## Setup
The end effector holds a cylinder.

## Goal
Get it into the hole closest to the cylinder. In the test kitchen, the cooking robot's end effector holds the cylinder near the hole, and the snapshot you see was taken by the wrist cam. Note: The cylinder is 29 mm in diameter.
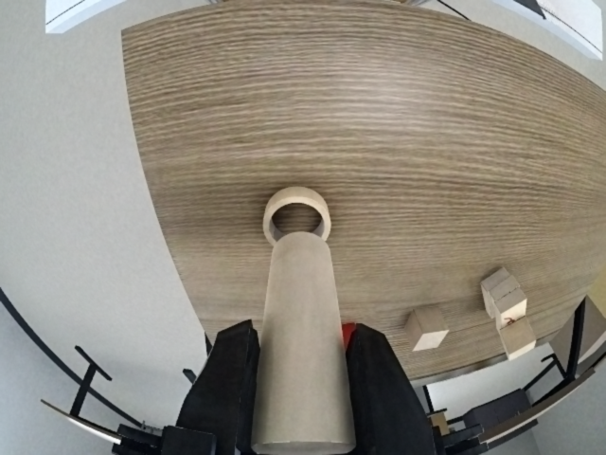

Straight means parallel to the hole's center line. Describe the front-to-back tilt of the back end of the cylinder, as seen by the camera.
Leaning toward the camera

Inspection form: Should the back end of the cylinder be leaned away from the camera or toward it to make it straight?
The back end should be leaned 2° away from the camera.

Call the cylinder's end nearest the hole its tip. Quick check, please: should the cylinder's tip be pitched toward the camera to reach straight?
Yes

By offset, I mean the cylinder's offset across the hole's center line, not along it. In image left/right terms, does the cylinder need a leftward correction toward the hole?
Yes

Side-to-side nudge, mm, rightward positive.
-2.0 mm

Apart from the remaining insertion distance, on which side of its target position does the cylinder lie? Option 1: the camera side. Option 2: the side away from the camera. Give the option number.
1

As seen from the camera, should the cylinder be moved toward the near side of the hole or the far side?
far
